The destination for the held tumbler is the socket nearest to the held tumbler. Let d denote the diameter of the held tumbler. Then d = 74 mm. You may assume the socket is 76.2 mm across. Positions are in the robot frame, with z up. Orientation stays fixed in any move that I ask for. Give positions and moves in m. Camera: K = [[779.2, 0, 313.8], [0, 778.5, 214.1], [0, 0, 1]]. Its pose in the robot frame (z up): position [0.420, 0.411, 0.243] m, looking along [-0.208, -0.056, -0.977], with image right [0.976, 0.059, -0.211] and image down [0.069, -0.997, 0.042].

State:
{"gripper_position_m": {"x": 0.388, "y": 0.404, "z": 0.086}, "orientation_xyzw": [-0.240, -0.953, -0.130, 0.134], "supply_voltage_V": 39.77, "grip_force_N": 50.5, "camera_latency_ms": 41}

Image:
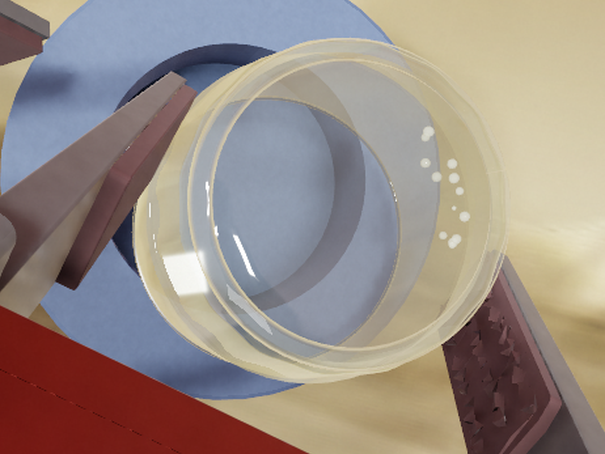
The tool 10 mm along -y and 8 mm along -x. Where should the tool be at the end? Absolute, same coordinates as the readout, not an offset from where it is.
{"x": 0.380, "y": 0.394, "z": 0.086}
